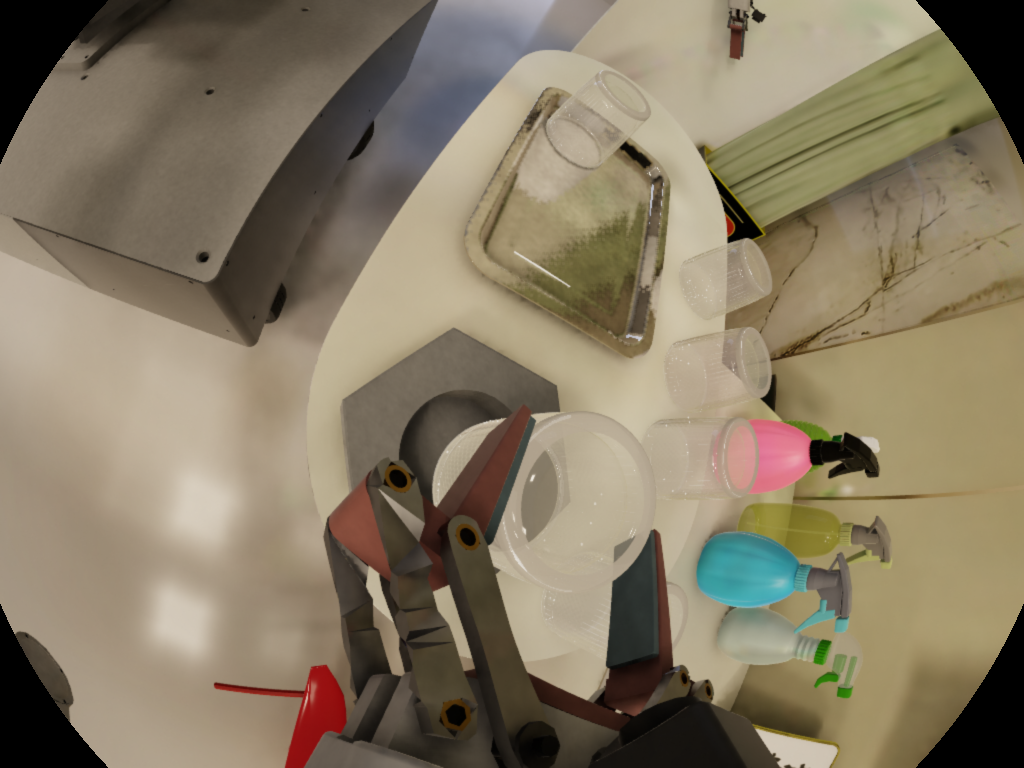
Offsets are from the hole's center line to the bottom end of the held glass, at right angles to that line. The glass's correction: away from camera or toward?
Toward the camera.
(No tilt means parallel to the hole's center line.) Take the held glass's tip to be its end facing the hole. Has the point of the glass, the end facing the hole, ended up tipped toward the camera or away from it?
Away from it
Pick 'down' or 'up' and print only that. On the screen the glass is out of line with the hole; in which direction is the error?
down
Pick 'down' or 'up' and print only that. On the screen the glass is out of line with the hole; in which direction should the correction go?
up
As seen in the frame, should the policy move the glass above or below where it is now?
Above
